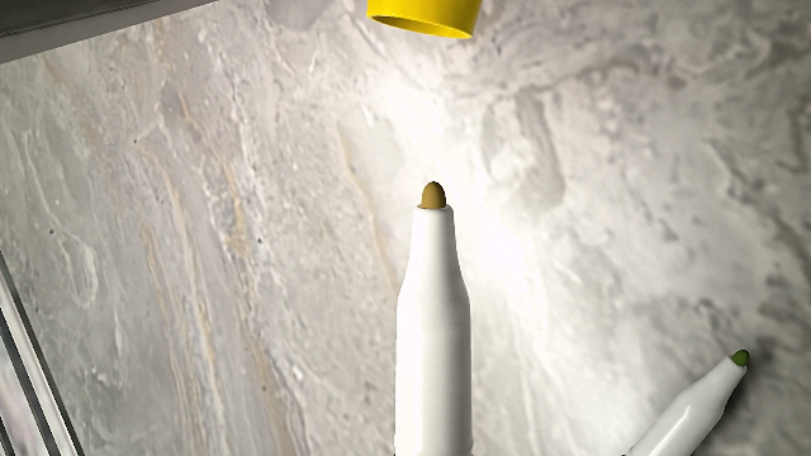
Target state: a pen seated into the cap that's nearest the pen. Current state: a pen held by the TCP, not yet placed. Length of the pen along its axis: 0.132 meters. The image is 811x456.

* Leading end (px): [433, 181]
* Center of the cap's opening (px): [419, 27]
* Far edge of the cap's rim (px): [419, 32]
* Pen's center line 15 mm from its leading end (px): [433, 318]
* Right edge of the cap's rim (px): [466, 36]
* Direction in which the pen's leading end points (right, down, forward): [-0.01, -0.97, -0.24]

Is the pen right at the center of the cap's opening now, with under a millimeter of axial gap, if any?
No
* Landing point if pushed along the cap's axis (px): [462, 35]

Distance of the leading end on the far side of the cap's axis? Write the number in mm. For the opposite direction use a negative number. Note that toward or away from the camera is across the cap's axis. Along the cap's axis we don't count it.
0

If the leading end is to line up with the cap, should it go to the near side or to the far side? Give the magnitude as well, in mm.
0 mm

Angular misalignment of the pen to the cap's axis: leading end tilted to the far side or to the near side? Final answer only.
Near side

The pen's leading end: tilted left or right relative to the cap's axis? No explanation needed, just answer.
Left

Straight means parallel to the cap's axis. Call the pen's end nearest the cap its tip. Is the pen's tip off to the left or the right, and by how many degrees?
The left, 11°
